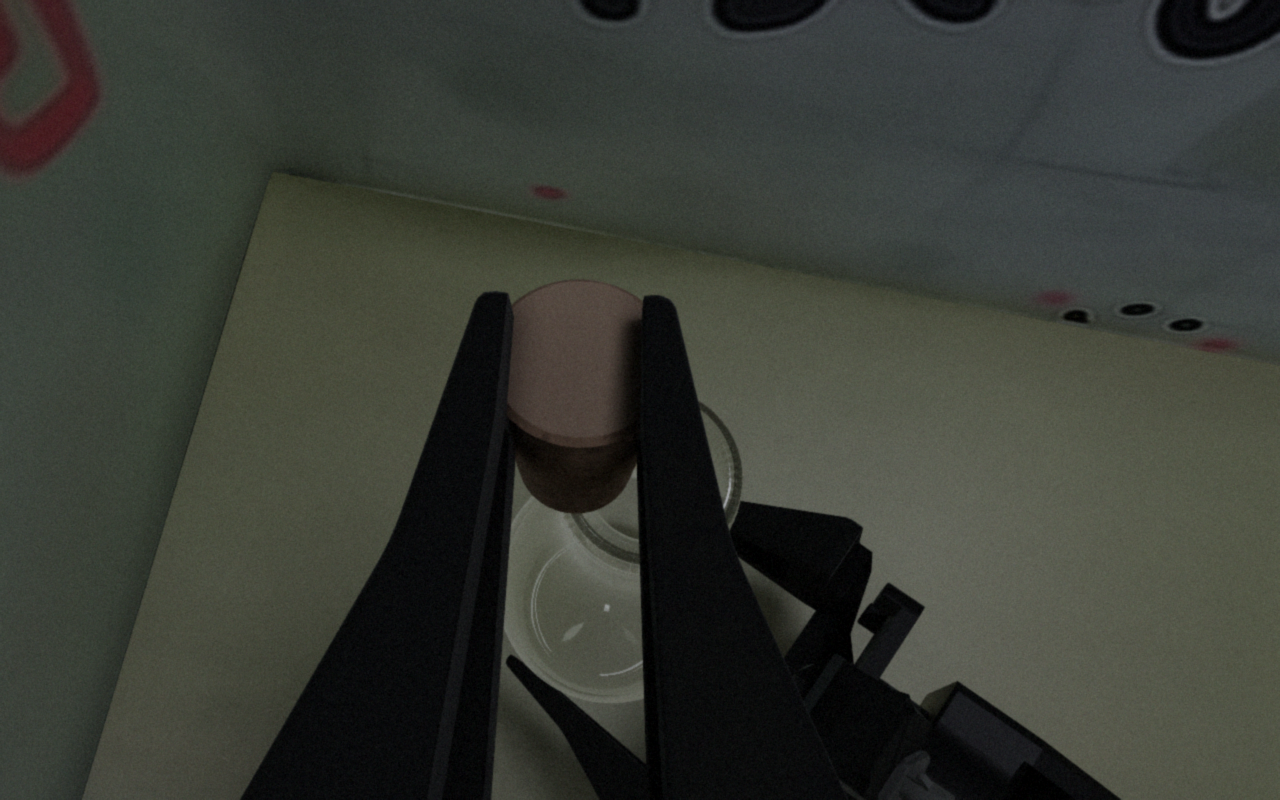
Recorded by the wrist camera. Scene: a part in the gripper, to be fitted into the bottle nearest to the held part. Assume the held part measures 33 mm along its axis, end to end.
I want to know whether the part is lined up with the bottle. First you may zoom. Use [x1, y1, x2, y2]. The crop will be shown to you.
[370, 240, 860, 730]
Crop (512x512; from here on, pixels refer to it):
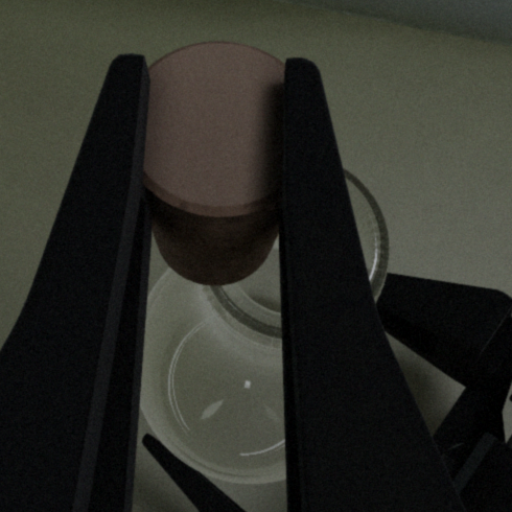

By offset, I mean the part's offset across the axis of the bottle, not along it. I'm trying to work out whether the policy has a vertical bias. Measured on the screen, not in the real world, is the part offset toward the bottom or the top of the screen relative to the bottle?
Top

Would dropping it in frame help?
Yes

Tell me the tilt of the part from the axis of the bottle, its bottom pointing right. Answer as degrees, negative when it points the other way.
-1.3

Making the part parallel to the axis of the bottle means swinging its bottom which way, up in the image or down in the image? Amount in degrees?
11.2 degrees up

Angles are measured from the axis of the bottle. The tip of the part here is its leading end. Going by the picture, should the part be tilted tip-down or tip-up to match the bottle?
tip-up
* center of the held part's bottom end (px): (214,231)
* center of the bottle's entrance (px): (295,243)
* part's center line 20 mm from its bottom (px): (217,171)
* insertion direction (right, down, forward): [-0.05, 0.24, 0.97]
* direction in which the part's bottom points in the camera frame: [-0.07, 0.43, 0.90]

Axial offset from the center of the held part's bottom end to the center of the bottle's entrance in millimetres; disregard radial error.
Hard to tell from nearly end-on: roughly 0 to 8 mm. A look from the side would help.
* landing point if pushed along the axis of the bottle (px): (215,237)
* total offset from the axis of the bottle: 11.8 mm
